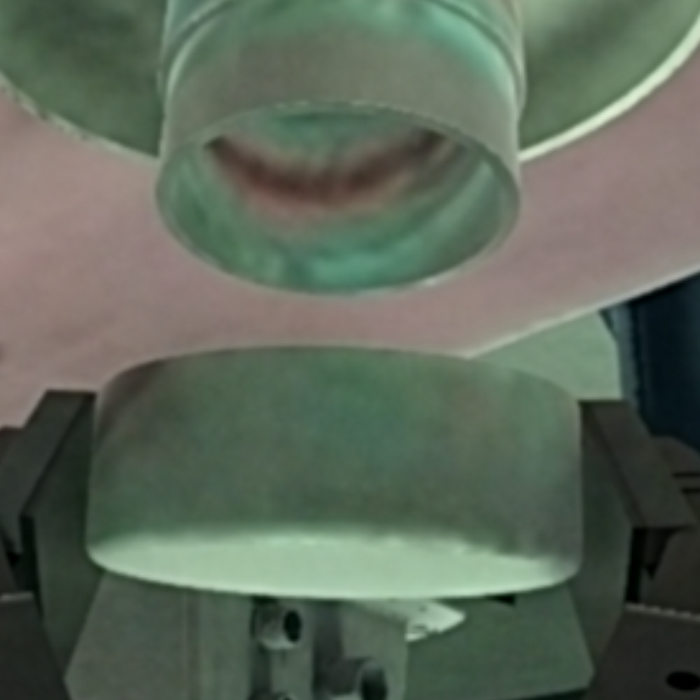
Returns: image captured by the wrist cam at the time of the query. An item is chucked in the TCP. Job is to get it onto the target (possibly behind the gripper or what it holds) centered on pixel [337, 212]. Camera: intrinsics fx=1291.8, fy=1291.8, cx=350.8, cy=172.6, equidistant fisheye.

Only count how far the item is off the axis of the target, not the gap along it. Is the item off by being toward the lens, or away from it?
Away from the lens, 1.9 mm.
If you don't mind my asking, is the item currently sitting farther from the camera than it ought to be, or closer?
farther
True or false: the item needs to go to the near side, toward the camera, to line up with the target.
True
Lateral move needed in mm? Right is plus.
-0.7 mm
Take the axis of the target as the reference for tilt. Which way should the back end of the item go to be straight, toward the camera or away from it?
Toward the camera, by 8.9°.
